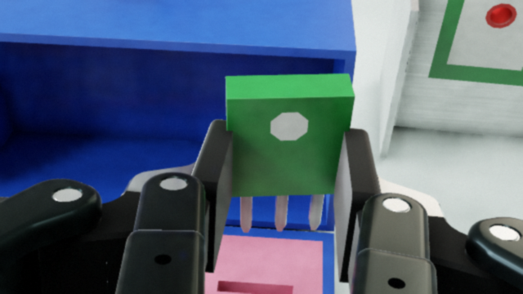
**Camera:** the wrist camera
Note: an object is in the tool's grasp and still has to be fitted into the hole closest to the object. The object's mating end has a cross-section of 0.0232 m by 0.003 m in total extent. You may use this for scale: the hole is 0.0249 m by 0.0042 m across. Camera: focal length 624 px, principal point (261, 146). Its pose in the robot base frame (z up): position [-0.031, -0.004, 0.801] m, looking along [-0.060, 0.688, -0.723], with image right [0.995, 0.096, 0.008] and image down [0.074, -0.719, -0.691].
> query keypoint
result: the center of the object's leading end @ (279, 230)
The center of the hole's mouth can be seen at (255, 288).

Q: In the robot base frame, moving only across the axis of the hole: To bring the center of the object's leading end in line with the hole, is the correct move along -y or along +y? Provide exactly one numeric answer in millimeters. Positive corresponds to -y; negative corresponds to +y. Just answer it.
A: +2.4

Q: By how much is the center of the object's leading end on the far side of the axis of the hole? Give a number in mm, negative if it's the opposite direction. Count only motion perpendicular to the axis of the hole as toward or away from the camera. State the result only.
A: +1.9

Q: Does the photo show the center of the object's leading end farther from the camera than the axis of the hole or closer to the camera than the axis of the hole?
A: Farther

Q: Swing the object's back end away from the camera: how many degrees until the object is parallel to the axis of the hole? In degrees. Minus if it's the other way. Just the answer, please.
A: -3

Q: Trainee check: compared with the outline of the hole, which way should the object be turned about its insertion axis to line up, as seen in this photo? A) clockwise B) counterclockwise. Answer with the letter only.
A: A

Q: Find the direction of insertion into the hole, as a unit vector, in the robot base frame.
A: [0.00, 0.00, -1.00]

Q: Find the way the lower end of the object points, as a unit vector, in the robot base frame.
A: [-0.01, -0.05, -1.00]

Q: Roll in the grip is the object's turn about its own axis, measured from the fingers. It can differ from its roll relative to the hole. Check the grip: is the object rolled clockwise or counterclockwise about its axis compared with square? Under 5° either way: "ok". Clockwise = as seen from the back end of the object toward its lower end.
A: Counterclockwise

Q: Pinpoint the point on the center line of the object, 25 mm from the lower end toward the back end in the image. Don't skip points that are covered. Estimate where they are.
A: (283, 171)

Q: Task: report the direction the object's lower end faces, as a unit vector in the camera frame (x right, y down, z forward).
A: [-0.02, 0.72, 0.69]

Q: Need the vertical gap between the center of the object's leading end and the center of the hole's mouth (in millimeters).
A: 29.8

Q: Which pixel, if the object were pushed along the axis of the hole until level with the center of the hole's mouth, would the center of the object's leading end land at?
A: (277, 283)

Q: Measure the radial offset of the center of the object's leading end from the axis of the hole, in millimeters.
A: 7.4
